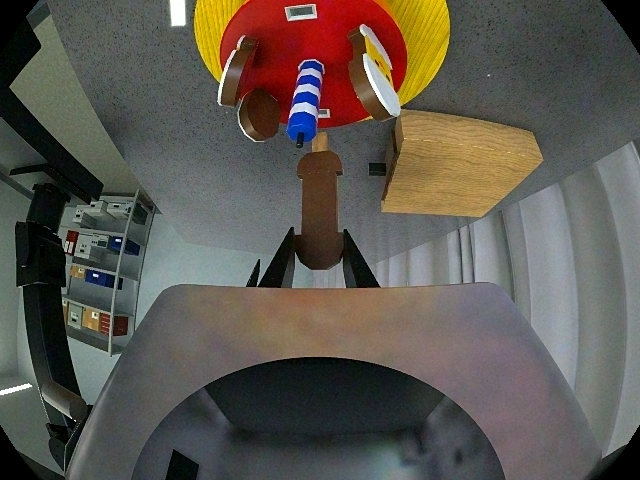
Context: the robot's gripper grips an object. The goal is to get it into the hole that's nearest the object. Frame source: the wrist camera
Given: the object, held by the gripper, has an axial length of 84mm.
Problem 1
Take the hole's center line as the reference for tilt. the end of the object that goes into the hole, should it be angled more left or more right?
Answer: right

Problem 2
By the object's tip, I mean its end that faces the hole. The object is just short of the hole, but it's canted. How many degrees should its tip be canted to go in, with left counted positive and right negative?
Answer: -4°

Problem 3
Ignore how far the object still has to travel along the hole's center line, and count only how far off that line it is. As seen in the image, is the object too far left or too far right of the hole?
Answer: Too far right

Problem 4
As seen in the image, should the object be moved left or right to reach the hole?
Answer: Left

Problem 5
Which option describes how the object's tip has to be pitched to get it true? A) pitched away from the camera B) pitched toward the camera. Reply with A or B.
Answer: A

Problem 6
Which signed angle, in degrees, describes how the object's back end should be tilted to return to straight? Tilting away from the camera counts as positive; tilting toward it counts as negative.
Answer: -7°

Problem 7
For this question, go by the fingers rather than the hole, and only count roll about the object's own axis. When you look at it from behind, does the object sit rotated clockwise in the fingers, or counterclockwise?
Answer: counterclockwise

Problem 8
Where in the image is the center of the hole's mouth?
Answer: (318, 113)

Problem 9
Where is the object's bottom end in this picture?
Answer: (320, 132)

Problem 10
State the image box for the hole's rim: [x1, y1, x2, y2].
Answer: [309, 110, 328, 117]

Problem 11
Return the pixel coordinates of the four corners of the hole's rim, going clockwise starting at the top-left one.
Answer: (309, 110), (327, 110), (328, 116), (310, 117)

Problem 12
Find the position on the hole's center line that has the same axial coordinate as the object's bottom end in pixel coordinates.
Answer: (317, 130)

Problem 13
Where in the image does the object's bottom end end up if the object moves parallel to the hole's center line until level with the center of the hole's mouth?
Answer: (321, 116)

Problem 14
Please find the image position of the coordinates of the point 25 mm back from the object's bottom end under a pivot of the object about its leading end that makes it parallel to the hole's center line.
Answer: (317, 165)
